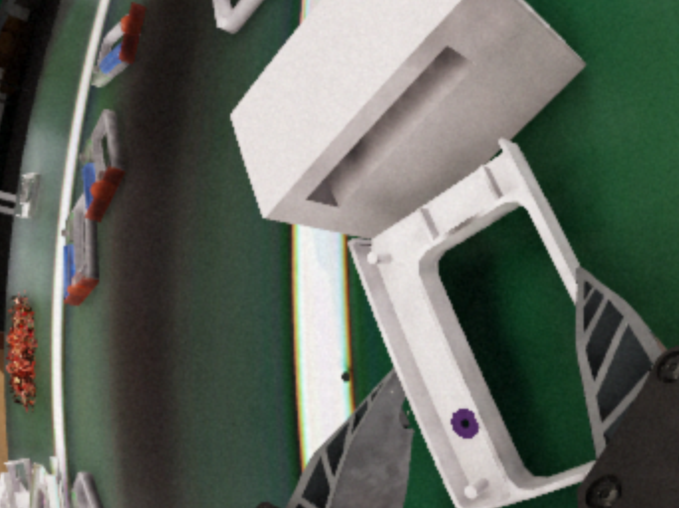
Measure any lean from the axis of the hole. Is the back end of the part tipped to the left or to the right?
left

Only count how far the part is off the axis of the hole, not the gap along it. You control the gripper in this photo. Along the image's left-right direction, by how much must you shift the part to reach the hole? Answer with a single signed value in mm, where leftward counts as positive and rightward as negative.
+1.2 mm

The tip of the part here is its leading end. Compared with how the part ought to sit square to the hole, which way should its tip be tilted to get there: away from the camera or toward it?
Away from the camera

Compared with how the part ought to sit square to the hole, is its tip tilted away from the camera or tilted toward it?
Toward it

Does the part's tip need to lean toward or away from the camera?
It needs to lean away from the camera.

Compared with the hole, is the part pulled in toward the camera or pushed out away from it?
Pushed out
